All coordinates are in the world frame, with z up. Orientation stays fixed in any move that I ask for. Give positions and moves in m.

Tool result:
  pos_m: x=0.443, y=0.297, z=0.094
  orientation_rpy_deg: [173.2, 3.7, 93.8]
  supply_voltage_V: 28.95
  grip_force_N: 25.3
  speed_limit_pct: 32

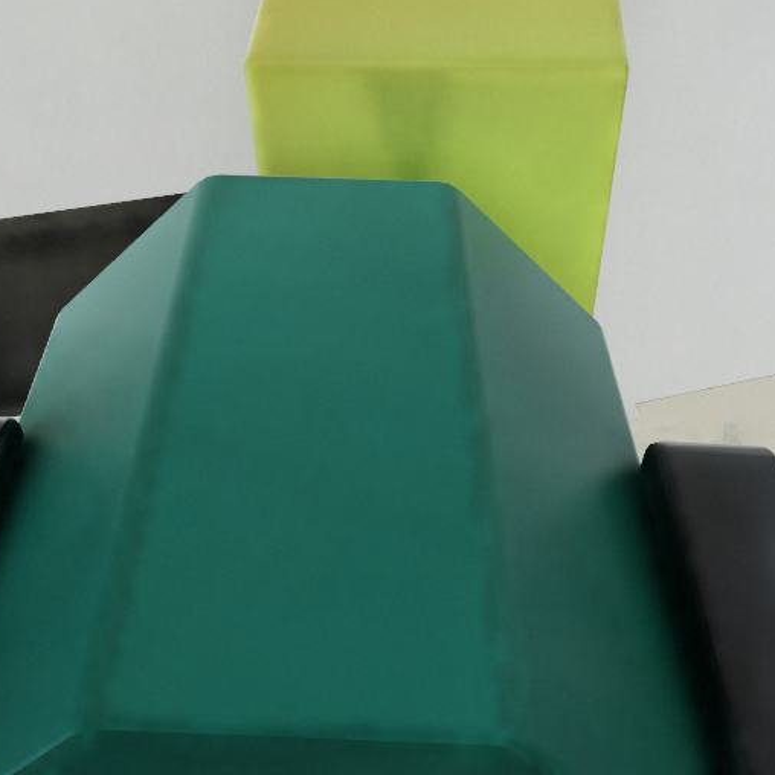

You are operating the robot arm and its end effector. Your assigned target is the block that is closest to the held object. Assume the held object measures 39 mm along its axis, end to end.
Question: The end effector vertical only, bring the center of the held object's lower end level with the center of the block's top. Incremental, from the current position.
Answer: x=0.000, y=0.000, z=-0.022

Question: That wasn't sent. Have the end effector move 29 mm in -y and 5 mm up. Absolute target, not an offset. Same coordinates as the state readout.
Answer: x=0.443, y=0.268, z=0.099
